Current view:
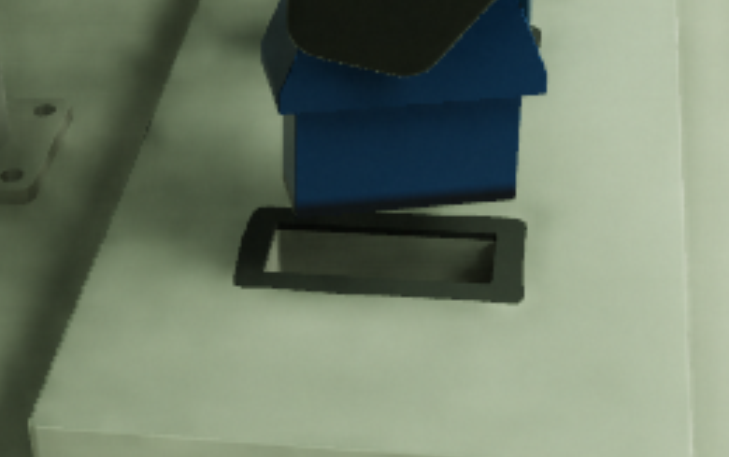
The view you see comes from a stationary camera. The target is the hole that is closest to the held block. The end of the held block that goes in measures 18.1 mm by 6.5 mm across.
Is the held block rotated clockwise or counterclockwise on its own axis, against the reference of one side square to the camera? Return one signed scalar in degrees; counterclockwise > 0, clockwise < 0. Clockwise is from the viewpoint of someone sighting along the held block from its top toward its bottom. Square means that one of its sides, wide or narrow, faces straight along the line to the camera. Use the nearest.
+13
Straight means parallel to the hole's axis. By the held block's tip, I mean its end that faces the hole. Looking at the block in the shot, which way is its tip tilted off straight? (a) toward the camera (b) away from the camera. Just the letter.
a
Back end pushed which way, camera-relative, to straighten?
Toward the camera.
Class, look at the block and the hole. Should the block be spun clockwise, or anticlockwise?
clockwise
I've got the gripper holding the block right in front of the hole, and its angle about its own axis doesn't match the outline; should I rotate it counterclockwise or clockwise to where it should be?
Rotate it 18° clockwise.
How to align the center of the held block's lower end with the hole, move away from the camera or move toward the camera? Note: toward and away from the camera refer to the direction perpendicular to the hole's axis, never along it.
Away
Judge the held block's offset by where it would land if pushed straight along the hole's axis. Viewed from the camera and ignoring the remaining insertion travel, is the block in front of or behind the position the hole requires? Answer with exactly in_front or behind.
in_front
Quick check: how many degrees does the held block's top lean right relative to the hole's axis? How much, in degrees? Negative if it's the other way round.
+2
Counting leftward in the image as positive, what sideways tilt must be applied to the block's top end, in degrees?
2°
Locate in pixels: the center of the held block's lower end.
[397, 189]
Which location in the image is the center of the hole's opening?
[380, 252]
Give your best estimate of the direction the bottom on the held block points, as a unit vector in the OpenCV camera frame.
[0.02, 0.89, 0.47]
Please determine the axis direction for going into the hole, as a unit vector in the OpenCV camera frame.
[0.06, 0.86, 0.51]
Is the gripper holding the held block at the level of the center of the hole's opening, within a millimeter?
No
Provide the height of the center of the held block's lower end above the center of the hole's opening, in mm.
7.0 mm
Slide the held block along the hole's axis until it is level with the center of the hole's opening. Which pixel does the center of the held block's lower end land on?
[399, 259]
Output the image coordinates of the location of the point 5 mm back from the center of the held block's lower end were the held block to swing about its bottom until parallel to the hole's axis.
[396, 137]
